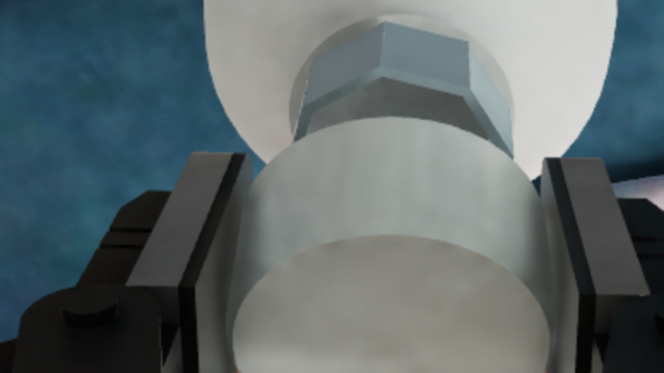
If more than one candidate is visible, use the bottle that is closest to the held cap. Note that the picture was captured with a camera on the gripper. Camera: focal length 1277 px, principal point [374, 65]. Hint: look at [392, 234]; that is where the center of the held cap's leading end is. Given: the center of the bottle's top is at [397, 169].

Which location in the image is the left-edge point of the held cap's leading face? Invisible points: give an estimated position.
[240, 227]
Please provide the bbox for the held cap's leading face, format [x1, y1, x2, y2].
[240, 117, 545, 335]
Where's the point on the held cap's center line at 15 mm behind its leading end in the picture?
[391, 331]
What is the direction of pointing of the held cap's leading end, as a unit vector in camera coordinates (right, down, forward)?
[0.02, -0.60, 0.80]
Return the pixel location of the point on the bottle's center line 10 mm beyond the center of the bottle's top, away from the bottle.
[395, 211]
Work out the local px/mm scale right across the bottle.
7.6
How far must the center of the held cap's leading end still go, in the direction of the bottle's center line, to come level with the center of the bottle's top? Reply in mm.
17.7 mm
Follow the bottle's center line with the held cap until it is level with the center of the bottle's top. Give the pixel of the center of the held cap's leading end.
[398, 158]
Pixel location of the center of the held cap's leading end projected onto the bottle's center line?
[392, 246]
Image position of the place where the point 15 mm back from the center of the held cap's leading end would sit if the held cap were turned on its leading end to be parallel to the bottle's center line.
[387, 312]
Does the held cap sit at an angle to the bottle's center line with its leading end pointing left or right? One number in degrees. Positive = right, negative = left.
-2
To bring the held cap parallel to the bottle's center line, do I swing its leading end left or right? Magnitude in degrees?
Right, 2 deg
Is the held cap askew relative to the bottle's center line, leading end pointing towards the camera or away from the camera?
Towards
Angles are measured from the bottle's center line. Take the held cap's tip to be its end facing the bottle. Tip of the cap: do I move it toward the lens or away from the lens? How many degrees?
Away from the lens, 11°
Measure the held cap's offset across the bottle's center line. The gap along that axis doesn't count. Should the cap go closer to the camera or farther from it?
Farther
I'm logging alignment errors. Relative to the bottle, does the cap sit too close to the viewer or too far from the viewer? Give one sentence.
It sits too close to the viewer.
